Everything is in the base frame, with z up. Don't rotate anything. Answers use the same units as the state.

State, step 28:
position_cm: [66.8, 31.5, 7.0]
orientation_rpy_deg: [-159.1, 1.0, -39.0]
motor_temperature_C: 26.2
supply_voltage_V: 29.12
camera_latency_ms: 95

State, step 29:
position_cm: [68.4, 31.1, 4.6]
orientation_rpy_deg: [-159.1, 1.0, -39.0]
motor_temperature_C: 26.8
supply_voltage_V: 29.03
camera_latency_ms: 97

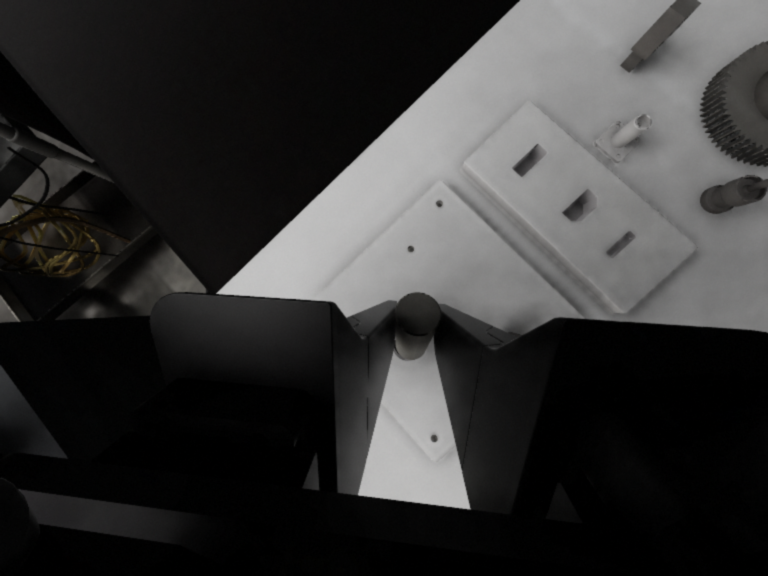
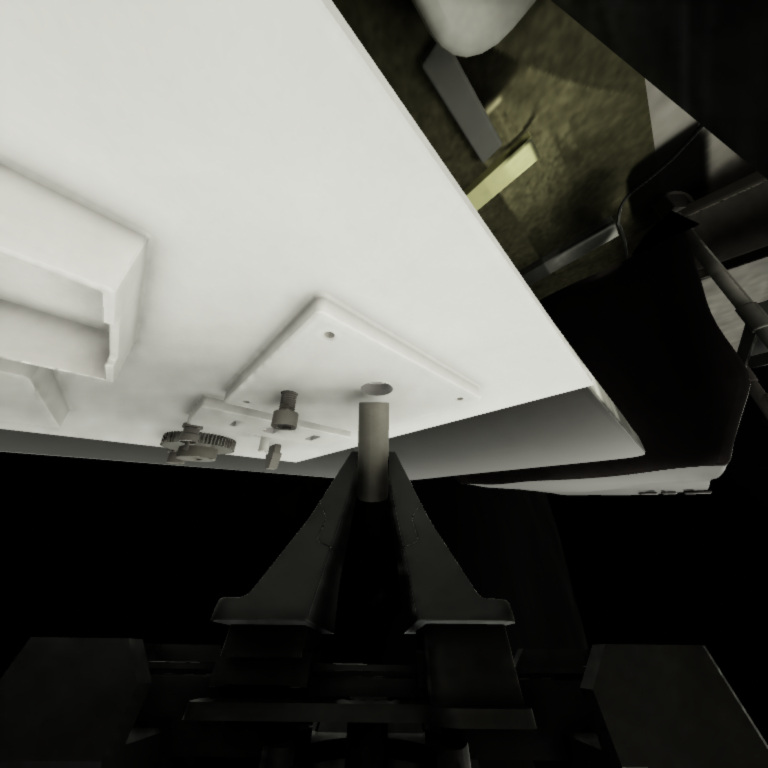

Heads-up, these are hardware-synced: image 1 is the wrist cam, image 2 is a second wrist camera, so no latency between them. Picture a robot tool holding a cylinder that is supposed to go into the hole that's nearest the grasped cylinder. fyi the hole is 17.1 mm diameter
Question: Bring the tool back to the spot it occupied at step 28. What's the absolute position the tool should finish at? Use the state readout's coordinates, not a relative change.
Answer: [66.8, 31.5, 7.0]
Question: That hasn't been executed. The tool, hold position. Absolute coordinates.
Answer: [68.4, 31.1, 4.6]
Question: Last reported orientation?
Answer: [-159.1, 1.0, -39.0]
